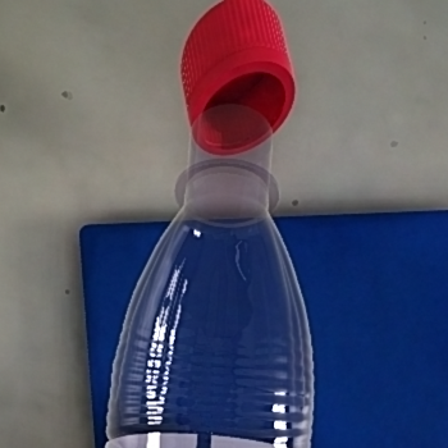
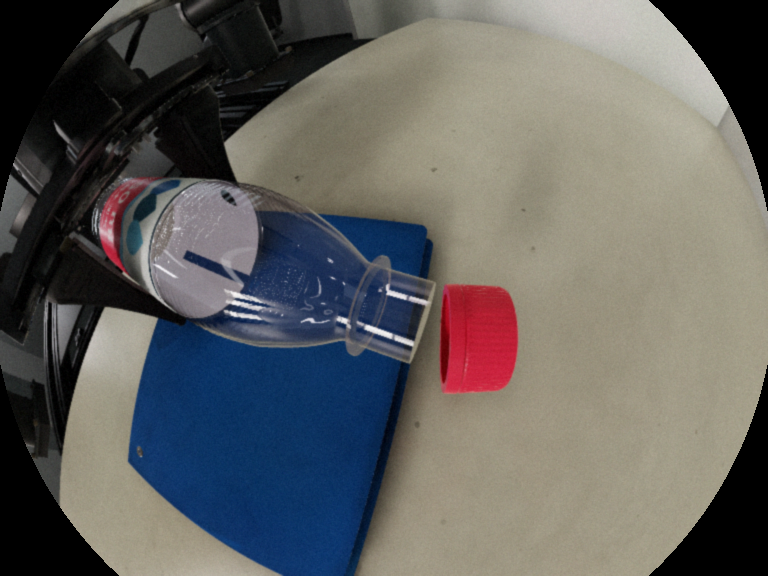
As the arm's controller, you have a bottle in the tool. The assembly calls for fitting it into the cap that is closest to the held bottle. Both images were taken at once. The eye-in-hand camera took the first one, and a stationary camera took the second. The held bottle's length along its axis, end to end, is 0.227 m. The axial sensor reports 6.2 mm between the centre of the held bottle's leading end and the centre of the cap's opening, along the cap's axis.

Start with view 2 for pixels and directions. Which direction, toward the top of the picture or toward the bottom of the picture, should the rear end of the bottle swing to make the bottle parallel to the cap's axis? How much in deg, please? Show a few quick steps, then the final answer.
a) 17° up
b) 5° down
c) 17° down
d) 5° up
Leading end at (423, 323)
50 mm back along its center line: (285, 277)
If it were straight, that would be at (271, 316)
The difference has a component of 41.3 px toward the top of the picture
At about 2.89 px/mm, that's 41.3 / 2.89 = 14.3 mm
Its rear end leans asin(14.3 / 50) = 17° that way, so its leading end points toward the bottom of the picture
Final answer: c
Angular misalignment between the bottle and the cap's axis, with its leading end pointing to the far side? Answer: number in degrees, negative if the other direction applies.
-4
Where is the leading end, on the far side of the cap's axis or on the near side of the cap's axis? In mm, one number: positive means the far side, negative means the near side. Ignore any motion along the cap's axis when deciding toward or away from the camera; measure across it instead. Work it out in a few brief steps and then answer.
View 2: leading end at (423, 323), cap at (444, 338)
View 1: leading end at (231, 141), cap at (241, 115)
Let g be the gap along the axis, d the offset away from view 2's camera, and s the offset downward in view 2
s ≈ -4.4 mm
In view 2 it looks 6.4 mm out along the axis: 1.0 g + 0.1 d = 6.4
In view 1 it looks -4.6 mm across the axis (right is positive): -0.53 d + 0.85 s = -4.6
Solving: g = 6.2 mm, d = 1.6 mm
Final answer: 1.6
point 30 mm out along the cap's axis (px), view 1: (262, 216)
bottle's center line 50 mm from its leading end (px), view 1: (217, 307)
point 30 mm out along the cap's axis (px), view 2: (343, 335)
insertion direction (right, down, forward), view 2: [0.99, 0.01, -0.13]
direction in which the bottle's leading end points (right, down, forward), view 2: [0.93, 0.28, -0.24]
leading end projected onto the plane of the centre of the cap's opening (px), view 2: (444, 323)
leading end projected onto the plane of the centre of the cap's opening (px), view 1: (226, 120)
